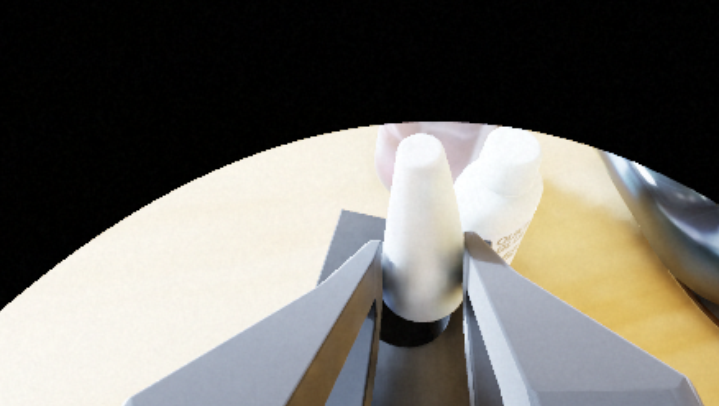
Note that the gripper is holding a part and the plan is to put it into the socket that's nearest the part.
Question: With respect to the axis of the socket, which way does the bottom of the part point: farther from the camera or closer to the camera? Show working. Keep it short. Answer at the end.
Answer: Bottom at (423, 281)
50 mm back along its center line: (421, 169)
If it were straight, that would be at (463, 151)
The difference has a component of 25.7 px closer to the camera
At about 3.55 px/mm, that's 25.7 / 3.55 = 7.2 mm
Its back end leans asin(7.2 / 50) = 8° that way, so its bottom points farther from the camera
Answer: farther
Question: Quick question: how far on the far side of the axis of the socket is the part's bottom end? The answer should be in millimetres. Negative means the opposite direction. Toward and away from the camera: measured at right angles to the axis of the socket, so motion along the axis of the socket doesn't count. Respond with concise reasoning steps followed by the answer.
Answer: Bottom at (423, 281), socket at (405, 303)
Gap along the axis ≈ 3.6 mm
Pushed straight in, it lands at (421, 288)
Its miss has a component of 19.3 px farther from the camera
Scale that way ≈ 3.47 px/mm
Offset = 19.3 / 3.47 = 5.6 mm
Answer: +5.6
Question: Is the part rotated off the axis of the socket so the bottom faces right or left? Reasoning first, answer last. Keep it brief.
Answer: Bottom at (423, 281)
50 mm back along its center line: (421, 169)
If it were straight, that would be at (463, 151)
The difference has a component of 35.1 px left
At about 4.91 px/mm, that's 35.1 / 4.91 = 7.1 mm
Its back end leans asin(7.1 / 50) = 8° that way, so its bottom points right
Answer: right
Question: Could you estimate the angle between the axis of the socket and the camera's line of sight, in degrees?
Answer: 30 degrees
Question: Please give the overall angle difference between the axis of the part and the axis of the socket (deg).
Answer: 12 degrees
